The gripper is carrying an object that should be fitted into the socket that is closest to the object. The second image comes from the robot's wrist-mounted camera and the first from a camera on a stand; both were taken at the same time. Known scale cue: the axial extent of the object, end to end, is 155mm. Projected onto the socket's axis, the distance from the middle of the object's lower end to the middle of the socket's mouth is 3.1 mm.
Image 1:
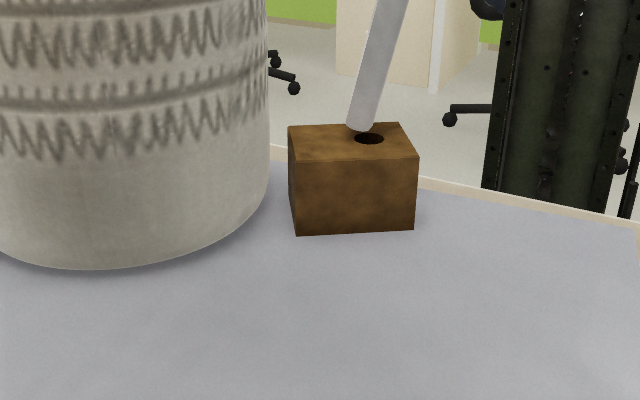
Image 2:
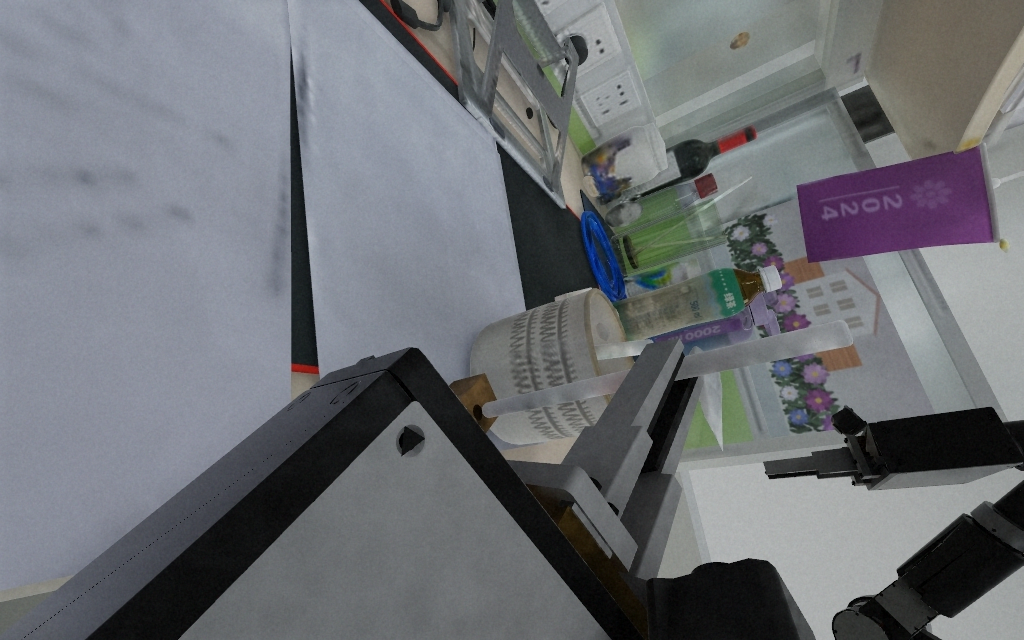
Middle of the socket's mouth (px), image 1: (369, 138)
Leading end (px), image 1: (357, 126)
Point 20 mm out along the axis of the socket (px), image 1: (372, 68)
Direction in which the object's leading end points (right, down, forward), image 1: [-0.22, 0.83, 0.51]
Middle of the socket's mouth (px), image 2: (477, 412)
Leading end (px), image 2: (486, 410)
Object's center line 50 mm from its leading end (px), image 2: (562, 394)
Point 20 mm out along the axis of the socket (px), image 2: (510, 405)
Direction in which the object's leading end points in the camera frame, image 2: [-0.72, 0.29, 0.63]
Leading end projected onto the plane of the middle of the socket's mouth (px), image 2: (481, 411)
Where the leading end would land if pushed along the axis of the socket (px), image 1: (356, 137)

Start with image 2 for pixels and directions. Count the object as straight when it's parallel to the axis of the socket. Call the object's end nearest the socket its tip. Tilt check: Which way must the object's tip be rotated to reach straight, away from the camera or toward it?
The tip must be rotated 13° toward the camera.

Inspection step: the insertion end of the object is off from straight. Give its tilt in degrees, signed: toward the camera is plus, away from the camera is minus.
-13°

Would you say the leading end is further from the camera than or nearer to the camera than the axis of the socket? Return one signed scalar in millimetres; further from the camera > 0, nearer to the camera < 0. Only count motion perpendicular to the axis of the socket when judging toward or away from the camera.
3.5

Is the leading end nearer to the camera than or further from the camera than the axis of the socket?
Further
